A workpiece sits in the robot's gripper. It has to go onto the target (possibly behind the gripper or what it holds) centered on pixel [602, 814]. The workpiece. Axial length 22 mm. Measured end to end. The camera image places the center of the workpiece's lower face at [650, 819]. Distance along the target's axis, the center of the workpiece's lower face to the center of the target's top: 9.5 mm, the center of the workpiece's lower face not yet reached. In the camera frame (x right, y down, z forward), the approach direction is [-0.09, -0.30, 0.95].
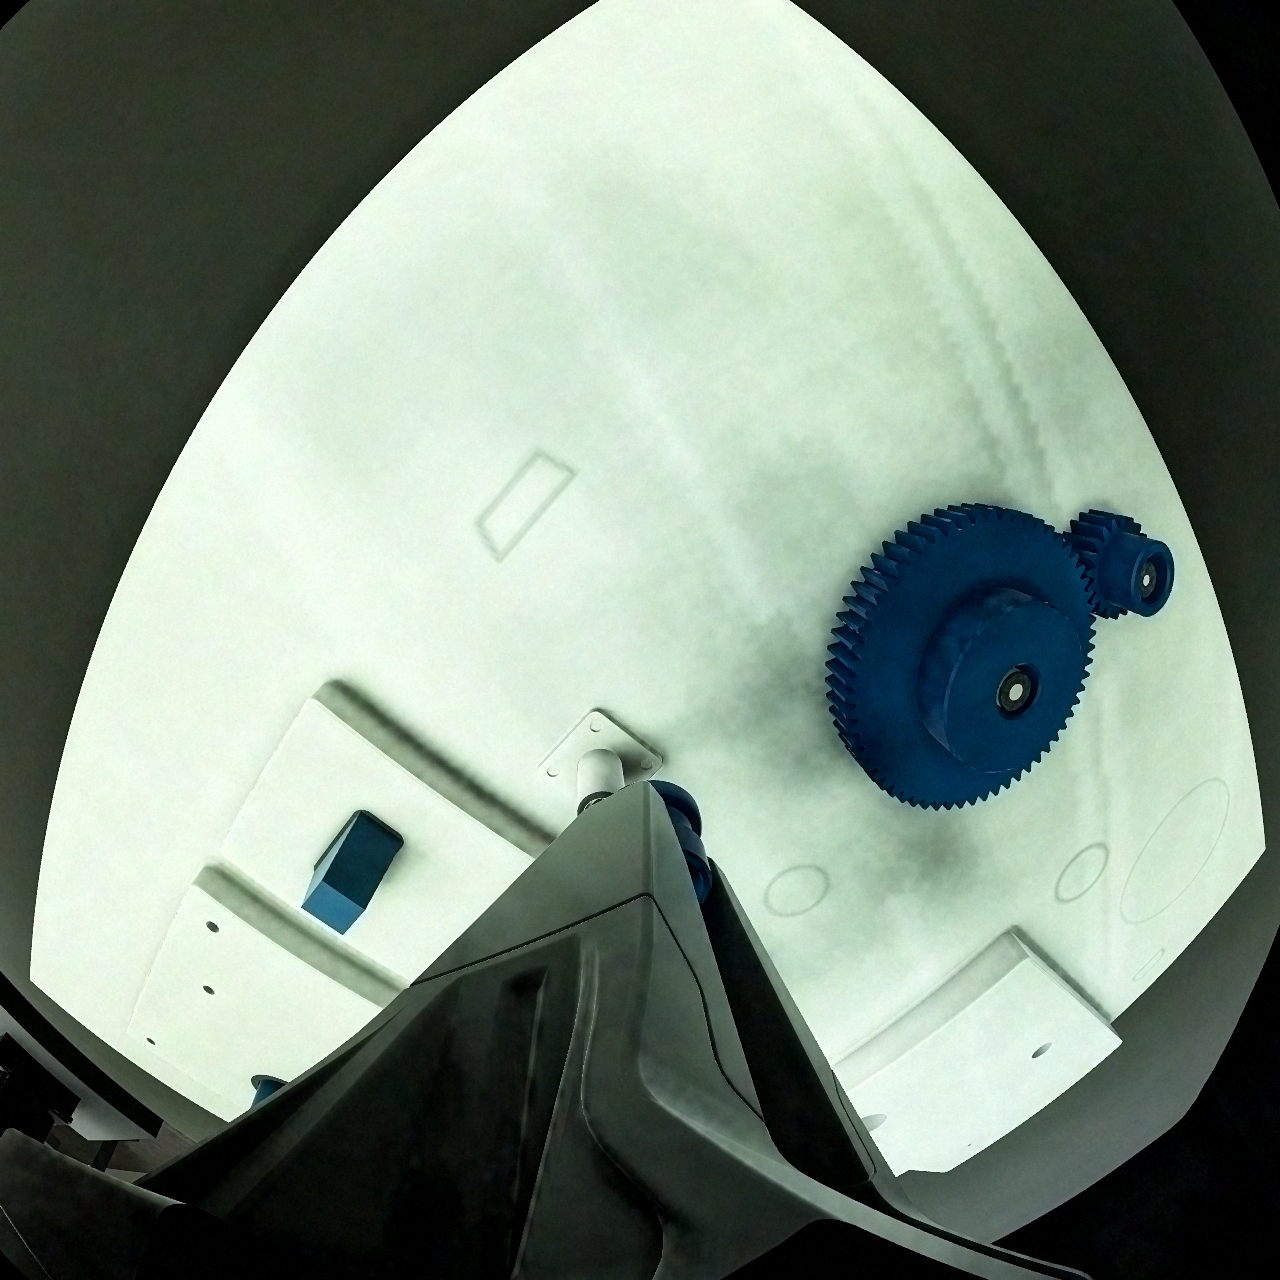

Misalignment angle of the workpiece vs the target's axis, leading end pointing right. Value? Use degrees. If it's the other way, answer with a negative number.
1

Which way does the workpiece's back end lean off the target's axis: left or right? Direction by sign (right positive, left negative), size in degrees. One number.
-1

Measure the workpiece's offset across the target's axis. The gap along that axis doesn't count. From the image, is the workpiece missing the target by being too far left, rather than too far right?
No

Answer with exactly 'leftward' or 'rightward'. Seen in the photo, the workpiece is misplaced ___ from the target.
rightward

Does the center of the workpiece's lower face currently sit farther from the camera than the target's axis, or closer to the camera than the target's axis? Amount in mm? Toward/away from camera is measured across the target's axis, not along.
closer, 4.5 mm

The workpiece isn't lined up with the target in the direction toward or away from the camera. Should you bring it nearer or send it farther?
Farther

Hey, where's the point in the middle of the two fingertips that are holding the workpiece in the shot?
[642, 837]

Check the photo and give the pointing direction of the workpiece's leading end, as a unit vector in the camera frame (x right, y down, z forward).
[-0.07, -0.32, 0.94]

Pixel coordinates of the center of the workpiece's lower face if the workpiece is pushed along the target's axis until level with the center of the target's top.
[643, 786]
